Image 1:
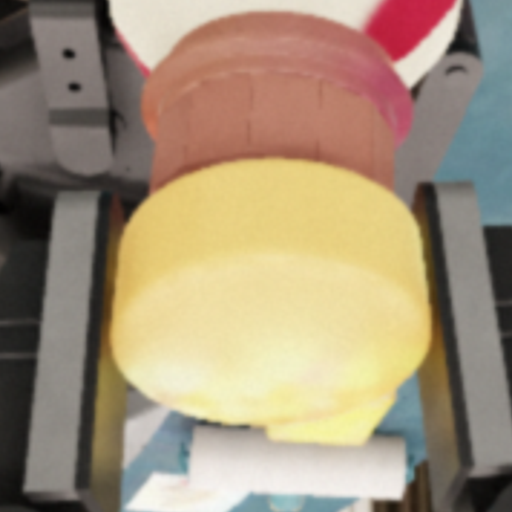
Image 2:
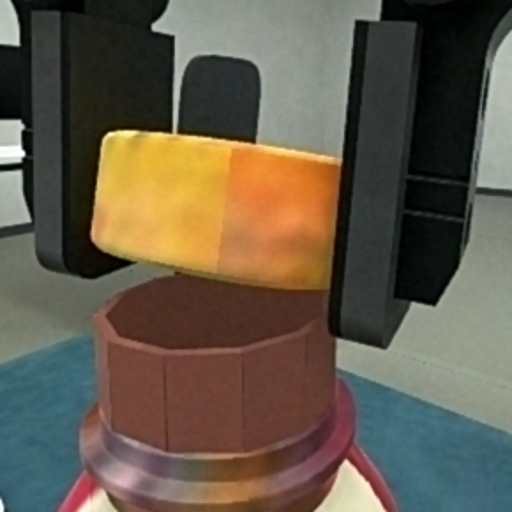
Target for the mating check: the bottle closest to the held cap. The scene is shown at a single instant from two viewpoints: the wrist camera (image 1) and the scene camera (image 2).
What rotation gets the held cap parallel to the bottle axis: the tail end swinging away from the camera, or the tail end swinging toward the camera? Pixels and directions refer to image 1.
away

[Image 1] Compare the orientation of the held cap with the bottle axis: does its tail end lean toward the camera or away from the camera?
toward
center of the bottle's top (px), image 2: [220, 300]

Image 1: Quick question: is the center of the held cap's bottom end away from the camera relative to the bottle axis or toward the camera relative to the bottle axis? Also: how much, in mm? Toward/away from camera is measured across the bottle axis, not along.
toward, 2.9 mm

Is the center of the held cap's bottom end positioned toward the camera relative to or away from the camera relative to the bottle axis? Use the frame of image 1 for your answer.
toward
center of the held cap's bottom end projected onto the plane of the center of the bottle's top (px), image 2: [236, 294]
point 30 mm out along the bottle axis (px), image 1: [254, 440]
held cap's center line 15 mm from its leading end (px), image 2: [248, 159]
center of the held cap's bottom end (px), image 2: [235, 260]
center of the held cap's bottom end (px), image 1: [274, 244]
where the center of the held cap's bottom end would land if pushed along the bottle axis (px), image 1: [277, 210]
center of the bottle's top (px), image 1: [270, 220]
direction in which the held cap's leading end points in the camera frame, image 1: [-0.08, -0.77, 0.64]

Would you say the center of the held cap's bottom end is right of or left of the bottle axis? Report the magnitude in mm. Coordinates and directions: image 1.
right, 0.8 mm
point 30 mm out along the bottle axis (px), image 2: [212, 88]

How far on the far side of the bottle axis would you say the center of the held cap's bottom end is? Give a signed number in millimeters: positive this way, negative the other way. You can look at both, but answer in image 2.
2.0

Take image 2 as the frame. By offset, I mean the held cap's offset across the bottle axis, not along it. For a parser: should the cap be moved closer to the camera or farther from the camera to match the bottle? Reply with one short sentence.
It should be moved closer to the camera.
